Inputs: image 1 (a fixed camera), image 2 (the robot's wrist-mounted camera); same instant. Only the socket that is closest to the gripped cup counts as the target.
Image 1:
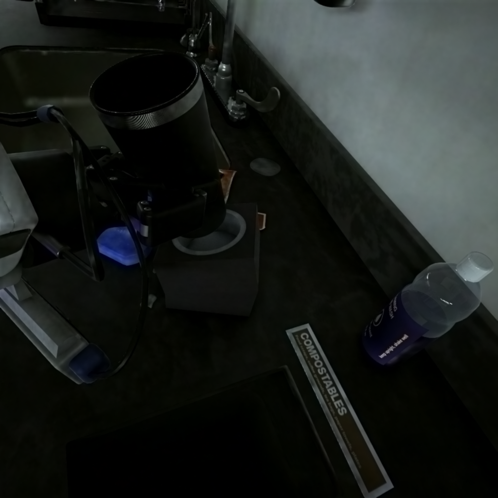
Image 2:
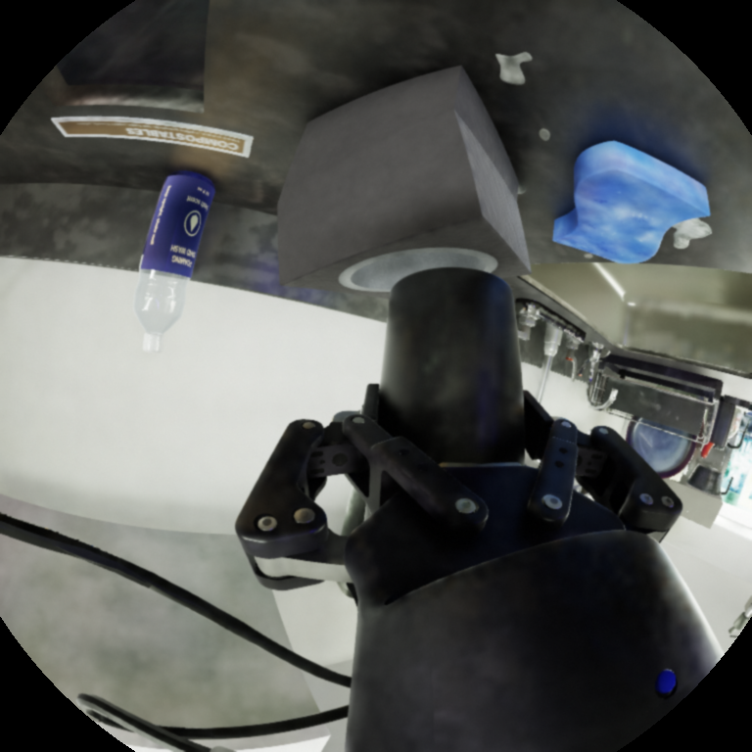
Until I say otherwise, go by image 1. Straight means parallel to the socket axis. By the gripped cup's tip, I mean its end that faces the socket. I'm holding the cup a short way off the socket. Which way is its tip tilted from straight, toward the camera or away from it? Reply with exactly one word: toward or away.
away

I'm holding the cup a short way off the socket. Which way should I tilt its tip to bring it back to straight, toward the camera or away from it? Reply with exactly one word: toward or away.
toward

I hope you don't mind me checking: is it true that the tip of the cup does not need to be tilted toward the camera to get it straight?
No

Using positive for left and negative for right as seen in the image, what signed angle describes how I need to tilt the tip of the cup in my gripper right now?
5°

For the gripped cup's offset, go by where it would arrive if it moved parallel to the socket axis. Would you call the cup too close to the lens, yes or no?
No

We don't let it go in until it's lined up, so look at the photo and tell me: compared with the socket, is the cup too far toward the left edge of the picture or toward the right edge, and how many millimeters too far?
Toward the left edge, 8.5 mm

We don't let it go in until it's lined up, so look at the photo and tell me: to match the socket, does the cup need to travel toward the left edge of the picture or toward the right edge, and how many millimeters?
Toward the right edge, 8.5 mm

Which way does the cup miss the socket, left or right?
left
